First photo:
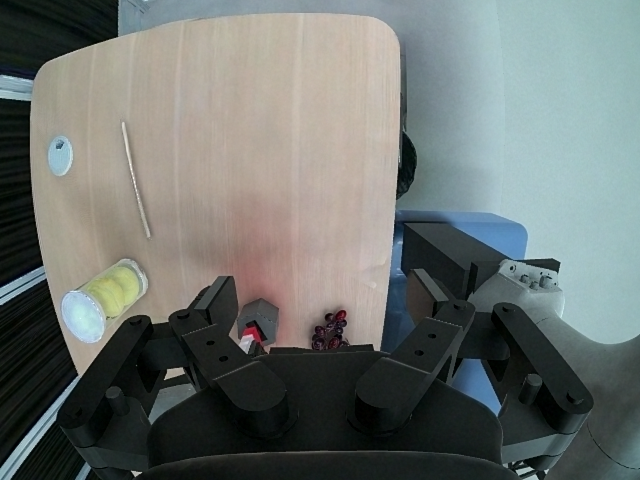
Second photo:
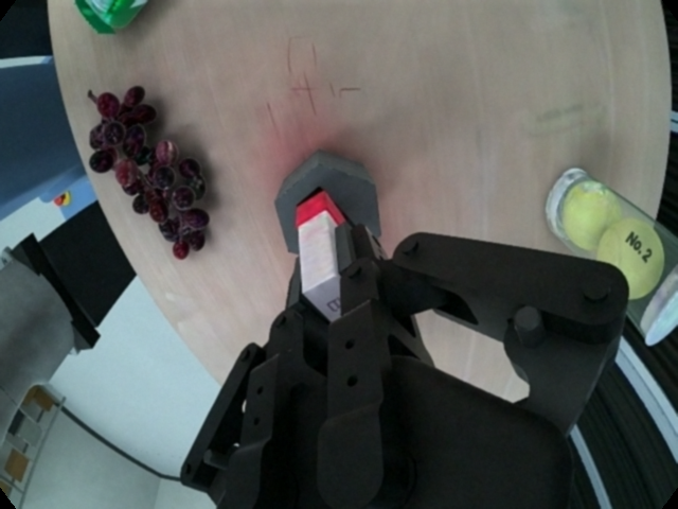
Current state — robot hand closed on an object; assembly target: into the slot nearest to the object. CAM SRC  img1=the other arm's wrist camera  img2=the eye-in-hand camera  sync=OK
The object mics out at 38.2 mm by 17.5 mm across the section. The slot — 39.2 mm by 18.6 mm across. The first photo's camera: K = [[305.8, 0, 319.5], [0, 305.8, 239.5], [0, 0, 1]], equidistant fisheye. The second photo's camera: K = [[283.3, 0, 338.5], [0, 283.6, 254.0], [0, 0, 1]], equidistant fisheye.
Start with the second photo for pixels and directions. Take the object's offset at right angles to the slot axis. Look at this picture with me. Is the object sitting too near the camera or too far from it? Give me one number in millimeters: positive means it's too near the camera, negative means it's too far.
+3.0 mm
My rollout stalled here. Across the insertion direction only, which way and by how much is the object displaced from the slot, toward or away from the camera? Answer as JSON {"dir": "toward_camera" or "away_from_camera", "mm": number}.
{"dir": "toward_camera", "mm": 3.0}
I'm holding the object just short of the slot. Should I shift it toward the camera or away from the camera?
I should shift it away from the camera.
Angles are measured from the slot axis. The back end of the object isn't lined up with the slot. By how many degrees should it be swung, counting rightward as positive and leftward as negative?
-2°
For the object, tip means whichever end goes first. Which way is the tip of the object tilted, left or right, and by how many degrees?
Left, 2 degrees
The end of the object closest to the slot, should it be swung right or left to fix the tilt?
It should be swung right.
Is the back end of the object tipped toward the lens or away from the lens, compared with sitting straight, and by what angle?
Away from the lens, 3°
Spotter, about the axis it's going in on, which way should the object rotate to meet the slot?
Counterclockwise
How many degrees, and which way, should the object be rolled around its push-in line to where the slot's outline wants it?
8° counterclockwise.
